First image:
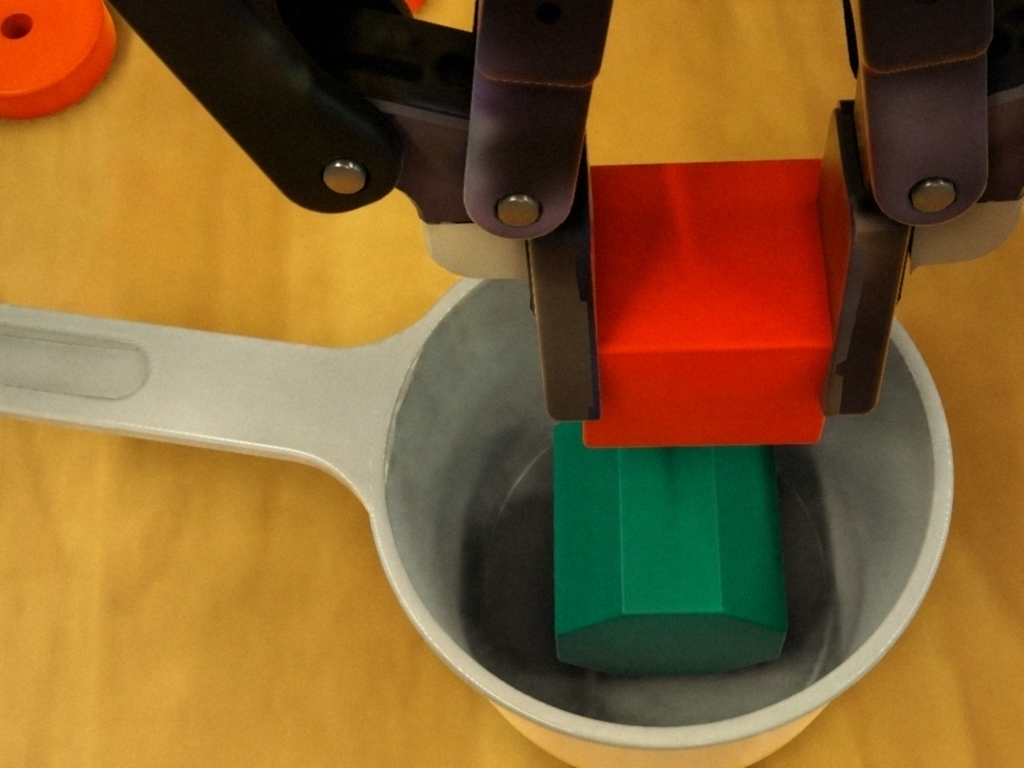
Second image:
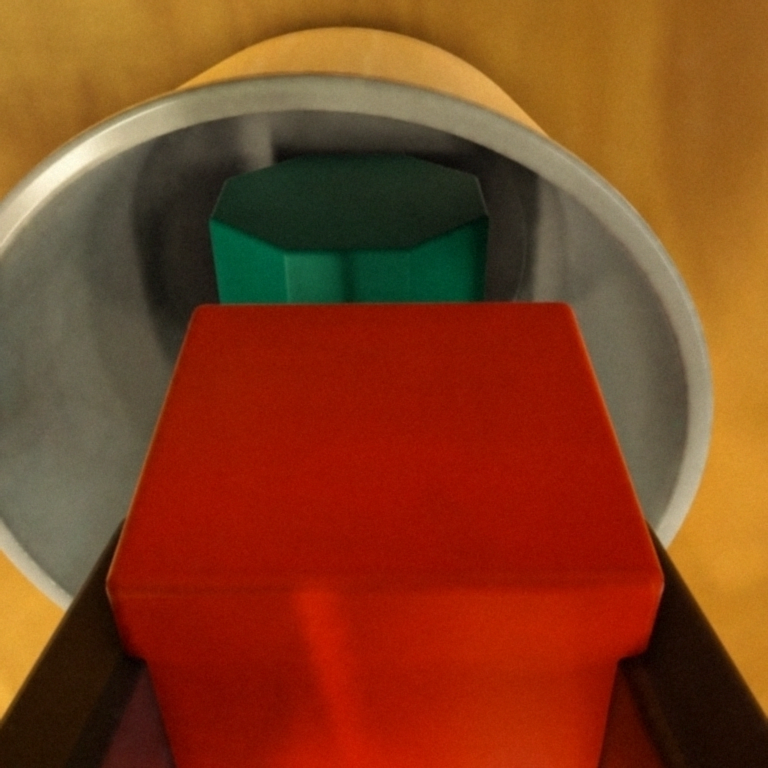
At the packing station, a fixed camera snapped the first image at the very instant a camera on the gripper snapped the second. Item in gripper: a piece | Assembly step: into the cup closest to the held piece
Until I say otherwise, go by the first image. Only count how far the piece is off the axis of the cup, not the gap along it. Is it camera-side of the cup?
No.

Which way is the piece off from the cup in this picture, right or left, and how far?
Right, 6.1 mm
